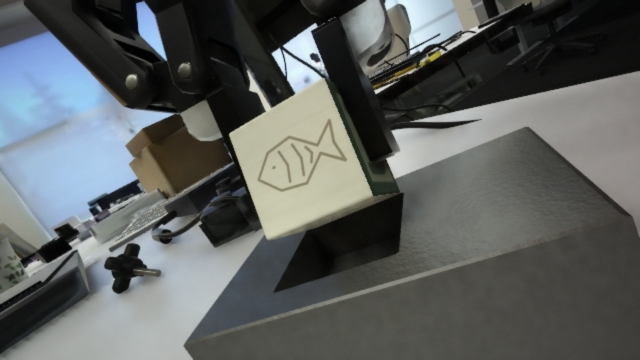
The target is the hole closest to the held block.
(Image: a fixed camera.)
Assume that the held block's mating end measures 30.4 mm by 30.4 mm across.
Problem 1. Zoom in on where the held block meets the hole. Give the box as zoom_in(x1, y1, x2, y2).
zoom_in(190, 90, 460, 360)
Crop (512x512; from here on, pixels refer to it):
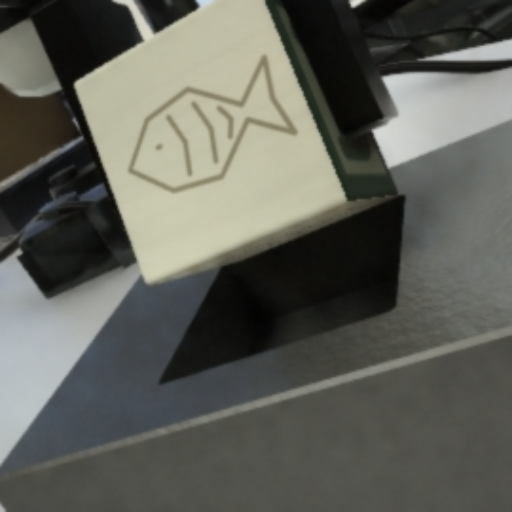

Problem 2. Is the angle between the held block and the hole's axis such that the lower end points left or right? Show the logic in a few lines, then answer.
Lower end at (283, 238)
30 mm back along its center line: (210, 52)
If it were straight, that would be at (182, 52)
The difference has a component of 27.3 px right
At about 7.0 px/mm, that's 27.3 / 7.0 = 3.9 mm
Its rear end leans asin(3.9 / 30) = 7° that way, so its lower end points left
=> left

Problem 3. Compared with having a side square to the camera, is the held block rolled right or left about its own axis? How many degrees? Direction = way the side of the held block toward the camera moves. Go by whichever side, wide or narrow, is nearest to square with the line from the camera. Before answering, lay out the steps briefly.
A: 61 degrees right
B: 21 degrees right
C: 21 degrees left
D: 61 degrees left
Across its lower end, its midline runs from (196, 273) to (379, 198)
Square to the camera, that would run from (185, 276) to (381, 199)
So it's rolled about 21° left
=> C

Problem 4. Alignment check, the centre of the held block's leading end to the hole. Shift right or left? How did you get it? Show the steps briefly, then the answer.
Lower end at (283, 238), hole at (291, 281)
Gap along the axis ≈ 6.5 mm
Pushed straight in, it lands at (303, 275)
Its miss has a component of 13.0 px right
Scale that way ≈ 6.83 px/mm
Offset = 13.0 / 6.83 = 1.9 mm
=> left

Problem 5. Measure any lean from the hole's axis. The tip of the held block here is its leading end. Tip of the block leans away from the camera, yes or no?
No

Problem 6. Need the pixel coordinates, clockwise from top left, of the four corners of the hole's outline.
(223, 262), (405, 193), (396, 309), (156, 386)

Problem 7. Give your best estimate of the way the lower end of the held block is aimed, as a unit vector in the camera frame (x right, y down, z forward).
[0.36, 0.92, -0.16]

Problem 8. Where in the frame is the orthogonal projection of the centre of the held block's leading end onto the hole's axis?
(271, 243)

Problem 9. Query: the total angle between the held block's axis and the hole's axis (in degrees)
23 degrees
